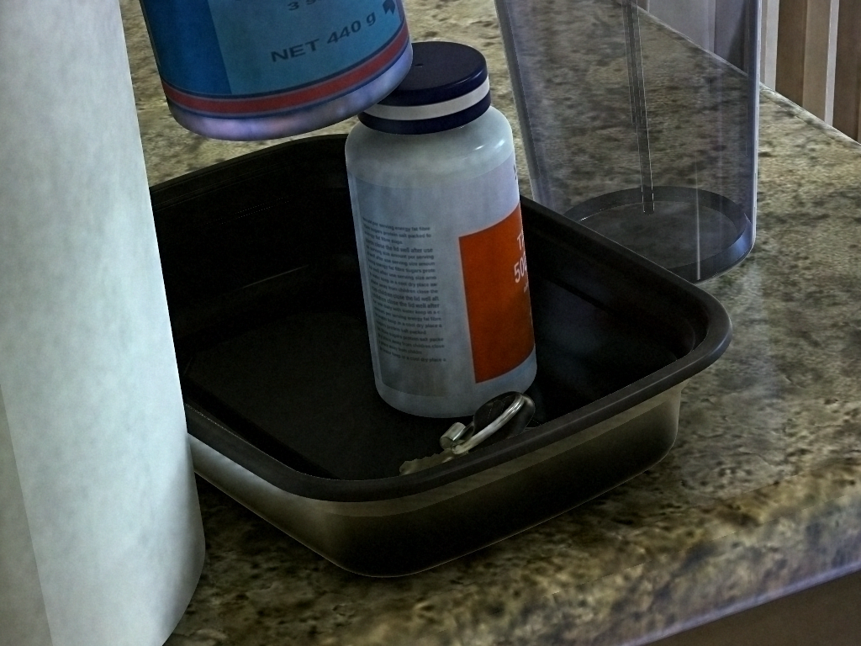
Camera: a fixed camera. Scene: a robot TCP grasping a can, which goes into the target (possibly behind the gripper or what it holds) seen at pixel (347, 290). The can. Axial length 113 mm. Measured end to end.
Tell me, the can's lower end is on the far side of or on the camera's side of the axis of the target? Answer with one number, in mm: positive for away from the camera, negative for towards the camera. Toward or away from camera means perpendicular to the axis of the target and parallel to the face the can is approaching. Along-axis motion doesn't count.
-4.3
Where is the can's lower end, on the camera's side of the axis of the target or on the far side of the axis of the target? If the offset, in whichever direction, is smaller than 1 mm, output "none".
Camera's side
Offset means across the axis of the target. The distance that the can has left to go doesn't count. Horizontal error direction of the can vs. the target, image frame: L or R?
L
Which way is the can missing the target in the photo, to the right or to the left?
It's missing it to the left.
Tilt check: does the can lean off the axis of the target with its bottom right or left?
Right
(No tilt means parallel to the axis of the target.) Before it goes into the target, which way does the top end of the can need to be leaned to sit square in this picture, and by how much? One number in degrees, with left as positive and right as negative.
-6°
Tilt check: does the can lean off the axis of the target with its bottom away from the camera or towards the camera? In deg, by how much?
Away, 3°
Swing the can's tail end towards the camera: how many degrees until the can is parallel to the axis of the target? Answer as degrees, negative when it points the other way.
-3
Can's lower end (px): (292, 83)
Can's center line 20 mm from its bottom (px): (276, 21)
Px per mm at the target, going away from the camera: 1.5
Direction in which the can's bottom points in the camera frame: [0.20, 0.85, 0.49]
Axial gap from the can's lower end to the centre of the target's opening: 70.4 mm
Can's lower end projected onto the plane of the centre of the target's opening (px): (322, 300)
